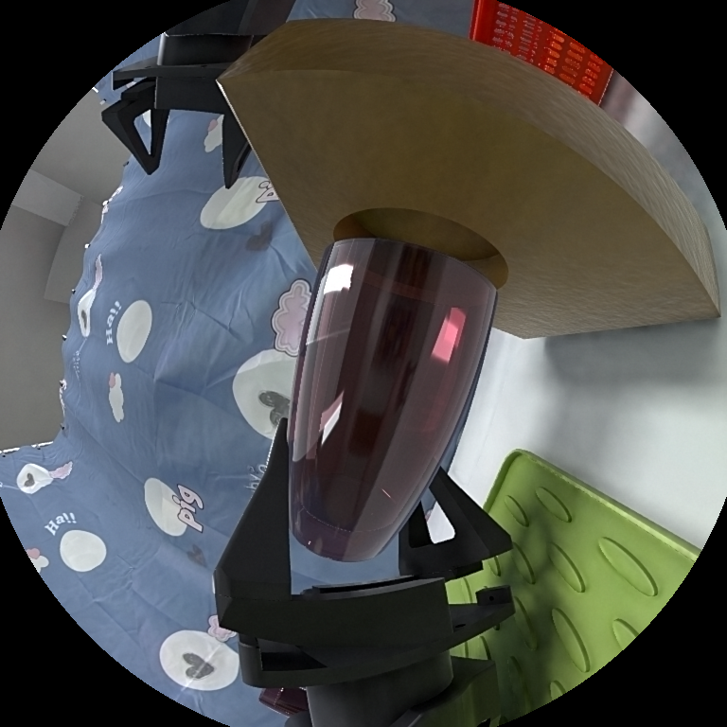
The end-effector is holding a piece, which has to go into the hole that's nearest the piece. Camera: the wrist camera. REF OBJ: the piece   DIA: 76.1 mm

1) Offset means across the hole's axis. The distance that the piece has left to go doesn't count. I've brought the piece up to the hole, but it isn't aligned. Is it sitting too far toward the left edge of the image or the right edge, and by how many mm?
The left edge, 2 mm
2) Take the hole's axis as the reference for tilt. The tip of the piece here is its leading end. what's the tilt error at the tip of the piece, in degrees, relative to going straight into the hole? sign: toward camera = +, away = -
+3°
